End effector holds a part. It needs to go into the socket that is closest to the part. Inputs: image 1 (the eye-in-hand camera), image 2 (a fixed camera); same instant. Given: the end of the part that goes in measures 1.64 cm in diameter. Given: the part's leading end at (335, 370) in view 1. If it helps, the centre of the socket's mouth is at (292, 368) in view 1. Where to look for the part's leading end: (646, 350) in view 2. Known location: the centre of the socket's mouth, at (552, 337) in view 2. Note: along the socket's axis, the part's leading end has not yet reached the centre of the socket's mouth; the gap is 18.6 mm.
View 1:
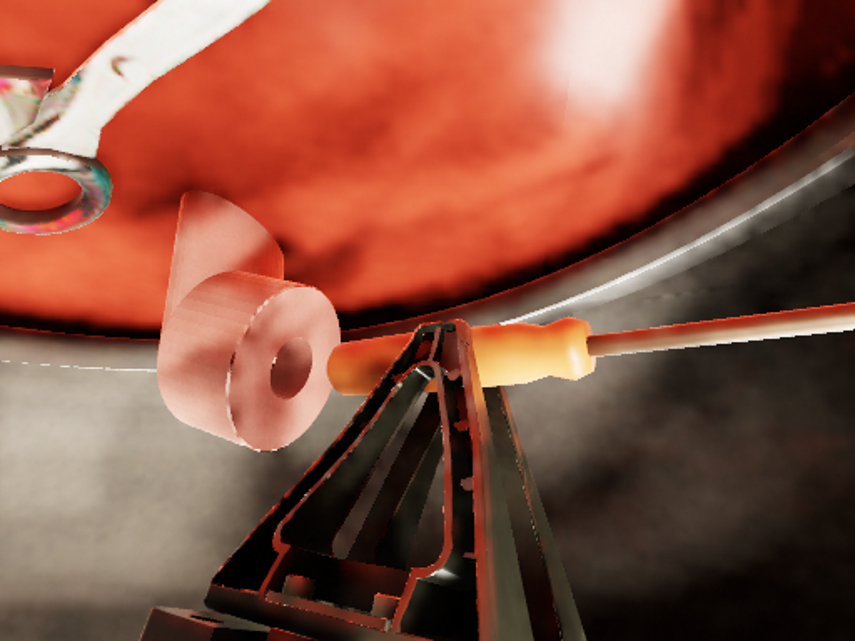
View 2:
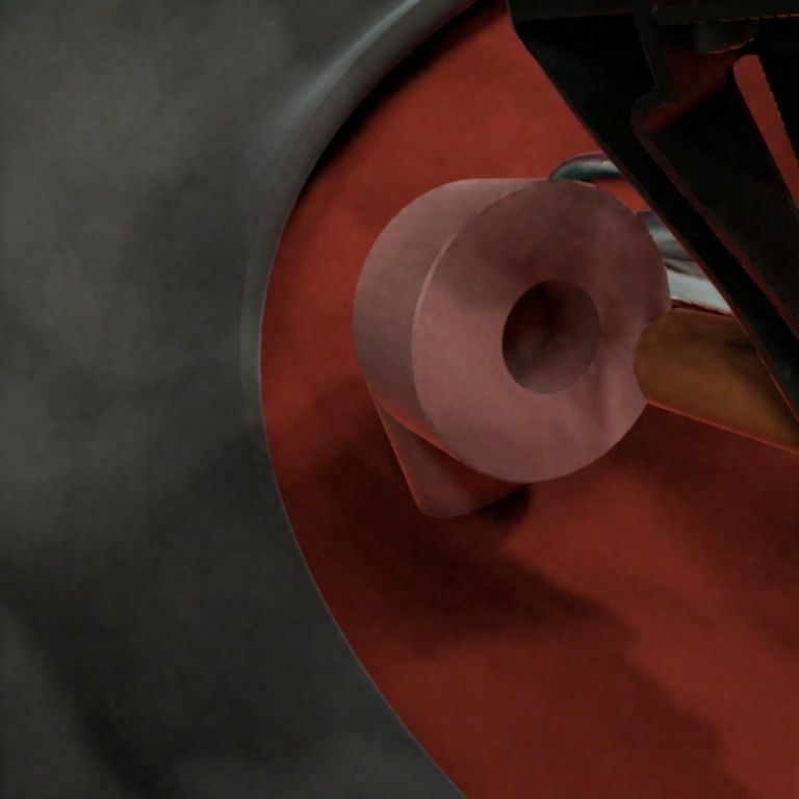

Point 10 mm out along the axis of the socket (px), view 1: (317, 375)
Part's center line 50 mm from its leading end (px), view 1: (484, 355)
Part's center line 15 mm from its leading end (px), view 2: (733, 374)
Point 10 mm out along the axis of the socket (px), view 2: (585, 347)
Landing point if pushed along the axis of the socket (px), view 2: (578, 332)
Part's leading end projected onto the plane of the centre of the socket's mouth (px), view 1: (287, 356)
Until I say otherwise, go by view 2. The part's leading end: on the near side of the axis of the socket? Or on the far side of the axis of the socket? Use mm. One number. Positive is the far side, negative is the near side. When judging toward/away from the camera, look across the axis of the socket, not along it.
5
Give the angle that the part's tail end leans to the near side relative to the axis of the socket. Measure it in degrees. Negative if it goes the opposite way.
-19.6
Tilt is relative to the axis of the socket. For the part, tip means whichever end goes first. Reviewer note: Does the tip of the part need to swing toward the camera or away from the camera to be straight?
The tip needs to swing 19.6° away from the camera.
